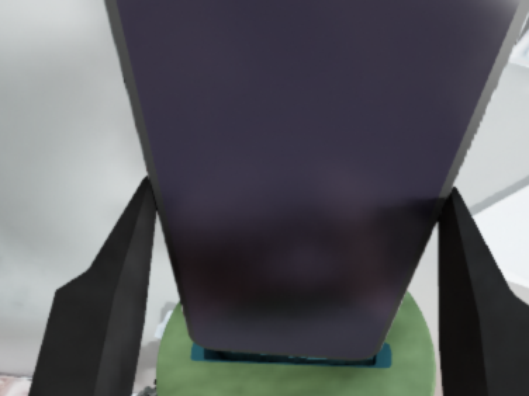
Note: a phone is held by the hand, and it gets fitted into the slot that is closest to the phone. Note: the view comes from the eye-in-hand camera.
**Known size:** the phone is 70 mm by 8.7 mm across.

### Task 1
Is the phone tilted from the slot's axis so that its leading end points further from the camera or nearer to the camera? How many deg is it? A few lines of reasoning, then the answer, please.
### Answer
Leading end at (282, 347)
50 mm back along its center line: (289, 260)
If it were straight, that would be at (256, 287)
The difference has a component of 15.1 px further from the camera
At about 3.01 px/mm, that's 15.1 / 3.01 = 5.0 mm
Its tail end leans asin(5.0 / 50) = 6° that way, so its leading end points nearer to the camera
=> 6° nearer

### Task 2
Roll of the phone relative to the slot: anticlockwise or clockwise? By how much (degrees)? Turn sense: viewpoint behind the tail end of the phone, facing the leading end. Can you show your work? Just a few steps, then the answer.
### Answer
Across its leading end, its midline runs from (203, 341) to (364, 353)
Matched to the slot, that would run from (203, 339) to (364, 355)
So it's rolled about 2° anticlockwise
=> 2° anticlockwise

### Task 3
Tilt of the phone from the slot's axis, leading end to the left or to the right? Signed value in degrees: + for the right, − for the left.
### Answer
-14

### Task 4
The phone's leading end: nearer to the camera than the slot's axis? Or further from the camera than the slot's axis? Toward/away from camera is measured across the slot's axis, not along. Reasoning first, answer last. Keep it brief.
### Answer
Leading end at (282, 347), slot at (285, 351)
Gap along the axis ≈ 10.6 mm
Pushed straight in, it lands at (286, 356)
Its miss has a component of 4.7 px nearer to the camera
Scale that way ≈ 2.37 px/mm
Offset = 4.7 / 2.37 = 2.0 mm
=> nearer
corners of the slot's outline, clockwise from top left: (205, 338), (375, 342), (376, 366), (202, 359)
